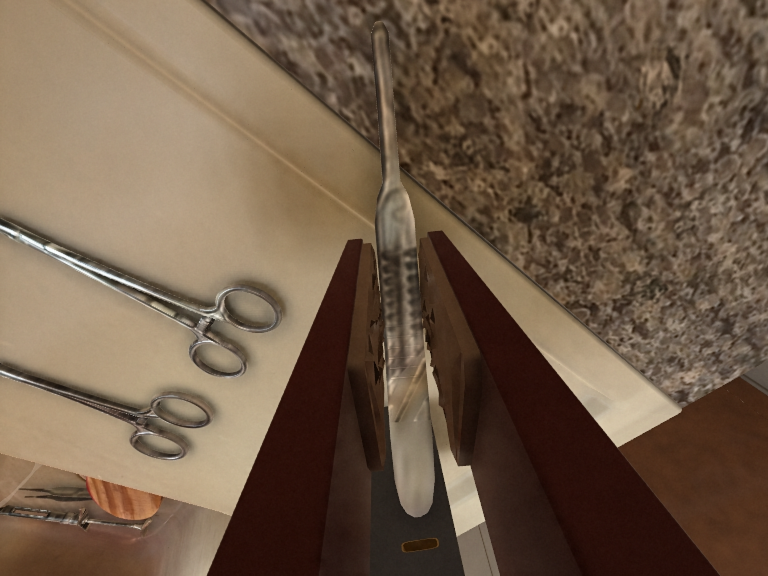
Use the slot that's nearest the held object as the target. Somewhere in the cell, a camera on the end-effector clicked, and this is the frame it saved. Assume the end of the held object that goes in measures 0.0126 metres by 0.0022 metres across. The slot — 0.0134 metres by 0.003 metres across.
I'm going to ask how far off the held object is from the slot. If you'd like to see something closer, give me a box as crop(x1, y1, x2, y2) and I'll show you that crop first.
crop(330, 356, 550, 576)
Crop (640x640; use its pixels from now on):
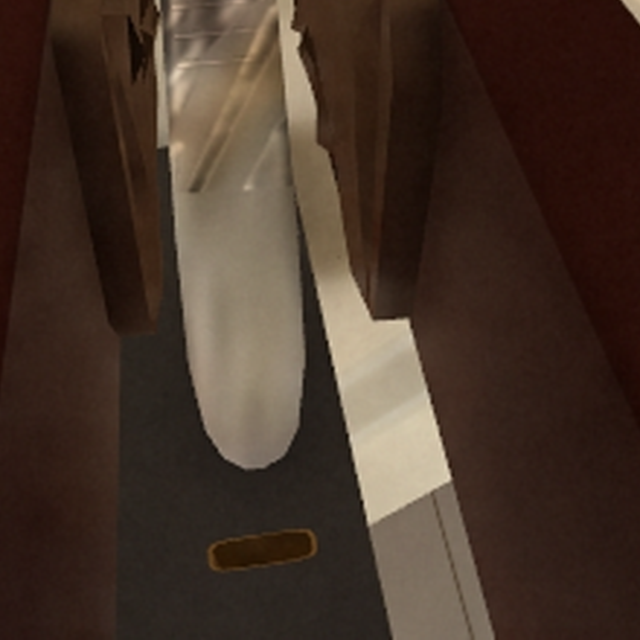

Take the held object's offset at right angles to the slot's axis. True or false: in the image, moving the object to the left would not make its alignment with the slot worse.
True

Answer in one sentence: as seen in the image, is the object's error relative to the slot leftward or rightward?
Its error is rightward.

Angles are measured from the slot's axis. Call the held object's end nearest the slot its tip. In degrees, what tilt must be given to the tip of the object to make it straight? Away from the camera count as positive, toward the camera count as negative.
+9°

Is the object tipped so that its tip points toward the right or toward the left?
Its tip points toward the left.

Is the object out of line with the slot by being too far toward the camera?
Yes

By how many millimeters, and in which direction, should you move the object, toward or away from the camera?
2.9 mm away from the camera

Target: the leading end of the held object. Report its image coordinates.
[254, 463]

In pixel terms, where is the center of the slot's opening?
[262, 550]

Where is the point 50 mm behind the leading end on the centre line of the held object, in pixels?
[227, 99]

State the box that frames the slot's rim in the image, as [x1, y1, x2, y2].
[212, 531, 312, 568]

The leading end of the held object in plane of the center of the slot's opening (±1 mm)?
No

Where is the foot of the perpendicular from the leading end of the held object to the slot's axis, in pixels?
[225, 445]

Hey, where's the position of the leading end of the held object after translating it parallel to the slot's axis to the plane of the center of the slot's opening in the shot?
[287, 567]
